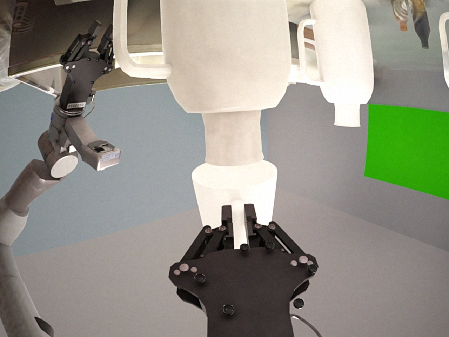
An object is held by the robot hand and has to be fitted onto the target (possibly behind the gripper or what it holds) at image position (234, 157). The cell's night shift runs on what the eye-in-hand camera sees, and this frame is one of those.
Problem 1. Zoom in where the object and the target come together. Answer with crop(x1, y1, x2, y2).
crop(140, 120, 290, 270)
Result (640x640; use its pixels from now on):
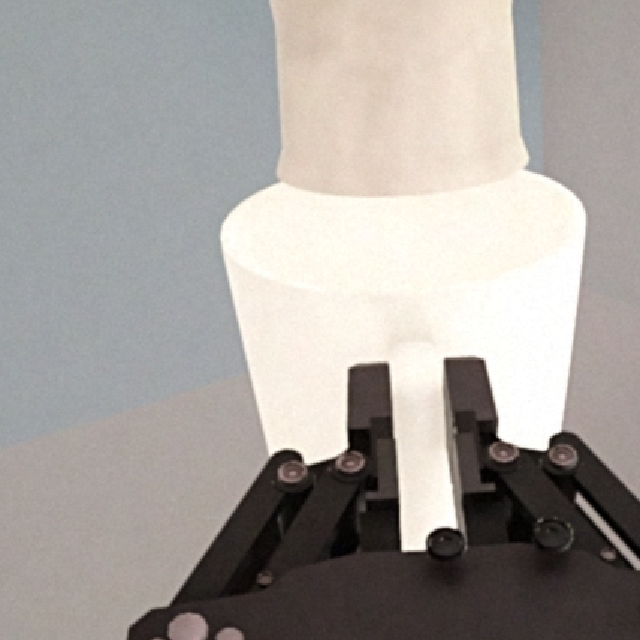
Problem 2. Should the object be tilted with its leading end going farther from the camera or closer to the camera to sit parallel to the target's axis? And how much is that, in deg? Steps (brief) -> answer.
Leading end at (402, 214)
50 mm back along its center line: (411, 385)
If it were straight, that would be at (412, 391)
The difference has a component of 5.7 px farther from the camera
At about 1.73 px/mm, that's 5.7 / 1.73 = 3.3 mm
Its tail end leans asin(3.3 / 50) = 4° that way, so its leading end points closer to the camera
Final answer: farther, 4°
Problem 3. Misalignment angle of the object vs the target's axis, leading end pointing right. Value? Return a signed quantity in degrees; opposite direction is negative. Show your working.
Leading end at (402, 214)
50 mm back along its center line: (411, 385)
If it were straight, that would be at (412, 391)
The difference has a component of 0.9 px left
At about 3.68 px/mm, that's 0.9 / 3.68 = 0.2 mm
Its tail end leans asin(0.2 / 50) = 0° that way
Final answer: 0
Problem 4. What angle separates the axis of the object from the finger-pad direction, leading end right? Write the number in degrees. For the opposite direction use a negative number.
0
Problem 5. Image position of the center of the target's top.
(402, 161)
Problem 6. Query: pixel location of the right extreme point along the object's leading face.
(581, 204)
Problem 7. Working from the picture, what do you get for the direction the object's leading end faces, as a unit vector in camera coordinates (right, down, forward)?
[-0.07, -0.93, -0.35]
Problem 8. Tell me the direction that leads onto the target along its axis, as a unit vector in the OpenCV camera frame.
[-0.07, -0.96, -0.29]
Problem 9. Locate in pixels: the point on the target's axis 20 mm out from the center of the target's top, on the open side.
(406, 238)
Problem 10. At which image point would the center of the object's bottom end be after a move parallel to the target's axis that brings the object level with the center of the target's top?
(399, 161)
